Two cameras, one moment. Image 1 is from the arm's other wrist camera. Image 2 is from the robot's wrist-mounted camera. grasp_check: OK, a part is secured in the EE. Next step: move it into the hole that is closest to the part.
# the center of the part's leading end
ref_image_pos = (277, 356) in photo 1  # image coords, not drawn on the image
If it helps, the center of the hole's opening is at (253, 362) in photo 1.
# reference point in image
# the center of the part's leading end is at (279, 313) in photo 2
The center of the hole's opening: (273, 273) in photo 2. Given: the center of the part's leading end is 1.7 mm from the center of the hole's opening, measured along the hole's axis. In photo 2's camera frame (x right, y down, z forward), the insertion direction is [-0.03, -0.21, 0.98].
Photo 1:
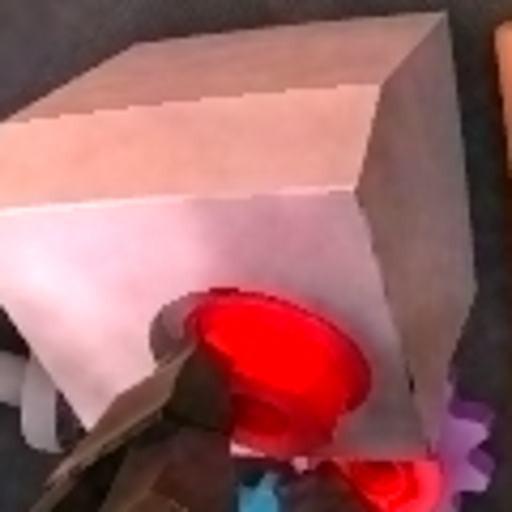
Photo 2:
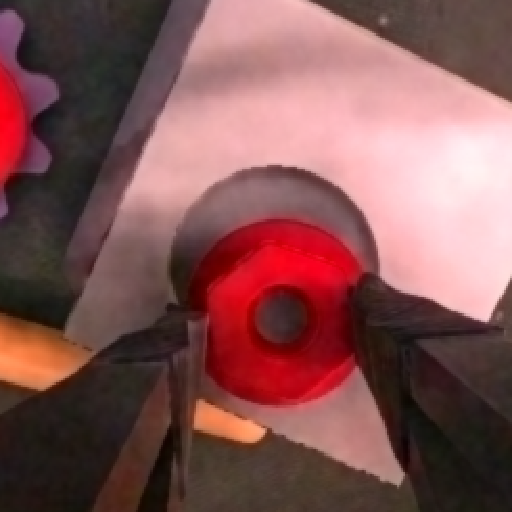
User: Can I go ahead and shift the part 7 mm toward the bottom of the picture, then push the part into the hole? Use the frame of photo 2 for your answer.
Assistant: Not yet. That move goes the wrong way. Tilt the part's rear end 6° toward the bottom of the picture, pivoting on its leading end. Shift the part 7 mm toward the top of the picture. Then push it straight in.
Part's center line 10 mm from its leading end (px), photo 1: (259, 403)
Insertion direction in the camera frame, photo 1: [0.25, -0.80, 0.55]
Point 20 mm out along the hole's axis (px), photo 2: (277, 295)
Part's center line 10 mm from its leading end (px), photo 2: (281, 319)
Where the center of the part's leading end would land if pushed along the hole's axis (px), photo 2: (278, 311)
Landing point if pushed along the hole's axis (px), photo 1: (279, 348)
